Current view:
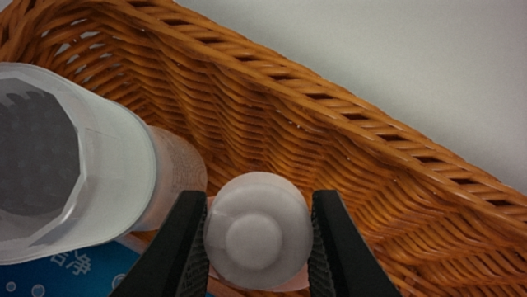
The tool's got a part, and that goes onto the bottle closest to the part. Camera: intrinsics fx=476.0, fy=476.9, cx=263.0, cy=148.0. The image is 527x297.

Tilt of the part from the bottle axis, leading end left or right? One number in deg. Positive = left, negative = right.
0
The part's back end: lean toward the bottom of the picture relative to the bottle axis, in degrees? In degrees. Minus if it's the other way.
15
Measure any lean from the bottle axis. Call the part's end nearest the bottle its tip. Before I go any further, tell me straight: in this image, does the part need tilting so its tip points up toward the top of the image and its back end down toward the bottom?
No
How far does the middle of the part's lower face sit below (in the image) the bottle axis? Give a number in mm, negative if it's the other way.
-9.5
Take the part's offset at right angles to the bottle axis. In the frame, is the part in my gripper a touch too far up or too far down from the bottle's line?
up
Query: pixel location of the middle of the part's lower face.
(259, 219)
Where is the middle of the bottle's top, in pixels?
(245, 253)
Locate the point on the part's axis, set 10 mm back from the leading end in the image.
(258, 232)
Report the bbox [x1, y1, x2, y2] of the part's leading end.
[210, 170, 309, 266]
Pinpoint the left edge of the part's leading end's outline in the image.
(210, 219)
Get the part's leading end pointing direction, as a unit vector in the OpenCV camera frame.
[0.02, -0.16, 0.99]
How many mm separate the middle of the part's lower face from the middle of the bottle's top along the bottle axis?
Can't tell exactly when looking along the axis: probably 1 to 15 mm. A look from the side would help.
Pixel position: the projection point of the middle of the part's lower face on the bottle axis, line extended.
(244, 256)
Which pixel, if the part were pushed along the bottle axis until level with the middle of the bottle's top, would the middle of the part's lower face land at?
(260, 217)
